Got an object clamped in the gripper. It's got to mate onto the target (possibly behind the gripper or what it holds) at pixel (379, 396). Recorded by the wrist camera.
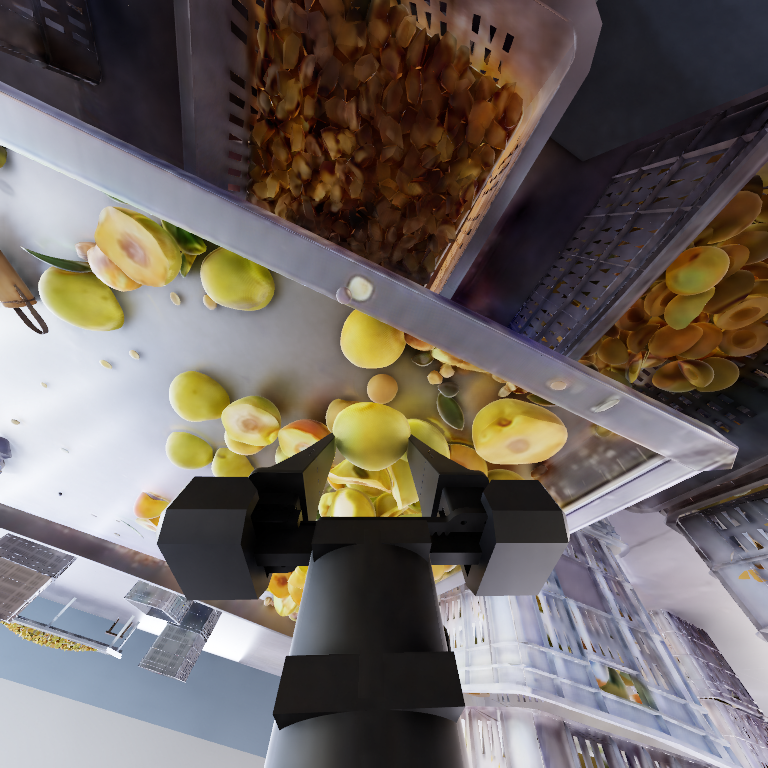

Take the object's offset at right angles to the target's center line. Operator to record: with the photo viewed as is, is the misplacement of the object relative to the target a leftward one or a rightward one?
Rightward
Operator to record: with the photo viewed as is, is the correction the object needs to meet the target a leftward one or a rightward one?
Leftward
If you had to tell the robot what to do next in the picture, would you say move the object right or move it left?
I'd say move it left.
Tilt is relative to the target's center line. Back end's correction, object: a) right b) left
b
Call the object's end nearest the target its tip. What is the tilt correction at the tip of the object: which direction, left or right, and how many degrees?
Right, 10°
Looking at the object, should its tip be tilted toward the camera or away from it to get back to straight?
toward
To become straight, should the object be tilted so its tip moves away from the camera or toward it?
It should be tilted so its tip moves toward the camera.
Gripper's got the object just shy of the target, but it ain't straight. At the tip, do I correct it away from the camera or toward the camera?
Toward
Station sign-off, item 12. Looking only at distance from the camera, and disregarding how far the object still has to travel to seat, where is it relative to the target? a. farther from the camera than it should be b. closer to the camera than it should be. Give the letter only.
a
